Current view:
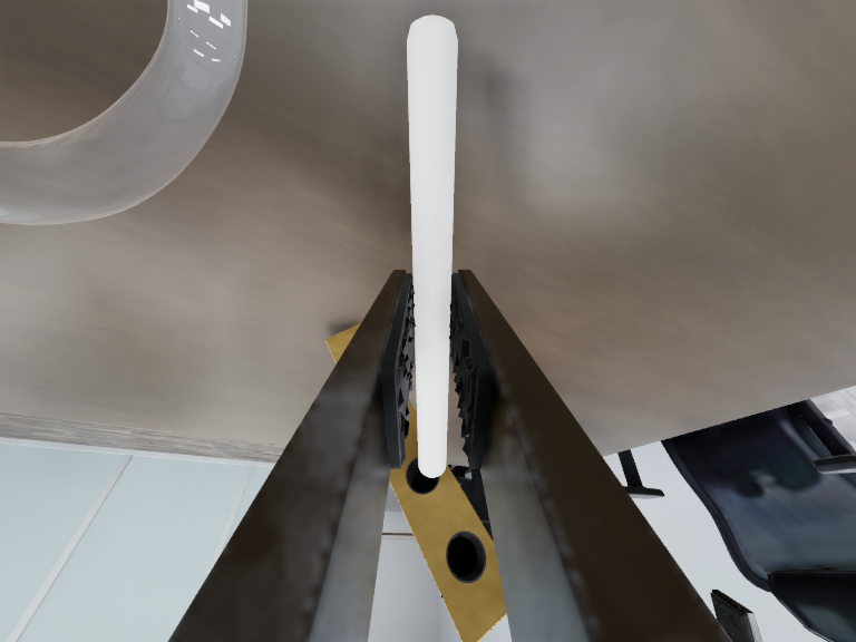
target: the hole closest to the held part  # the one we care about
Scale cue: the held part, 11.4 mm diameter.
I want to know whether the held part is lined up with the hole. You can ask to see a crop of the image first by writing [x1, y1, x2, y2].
[360, 370, 500, 510]
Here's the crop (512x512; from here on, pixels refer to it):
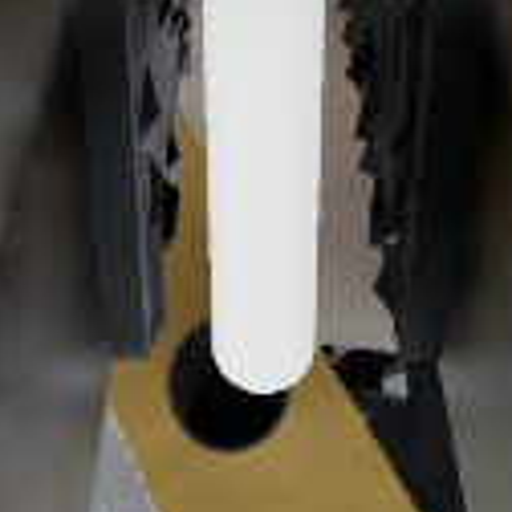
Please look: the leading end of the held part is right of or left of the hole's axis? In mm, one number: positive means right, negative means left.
4.1
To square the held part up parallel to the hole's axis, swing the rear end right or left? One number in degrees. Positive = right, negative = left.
-1
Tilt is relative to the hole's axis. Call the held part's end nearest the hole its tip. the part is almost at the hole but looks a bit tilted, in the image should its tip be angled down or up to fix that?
its tip should be angled up.
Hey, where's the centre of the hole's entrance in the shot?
(229, 381)
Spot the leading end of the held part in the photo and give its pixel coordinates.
(263, 350)
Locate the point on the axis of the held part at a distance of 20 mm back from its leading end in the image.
(263, 221)
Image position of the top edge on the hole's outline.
(229, 319)
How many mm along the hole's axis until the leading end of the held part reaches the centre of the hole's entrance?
Can't tell exactly when looking along the axis: roughly 0 to 11 mm. A side view would settle it.
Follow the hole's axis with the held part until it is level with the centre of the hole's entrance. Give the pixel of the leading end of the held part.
(264, 359)
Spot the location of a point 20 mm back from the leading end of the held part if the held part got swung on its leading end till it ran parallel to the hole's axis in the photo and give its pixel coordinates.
(260, 301)
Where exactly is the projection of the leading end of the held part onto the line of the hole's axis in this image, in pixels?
(227, 372)
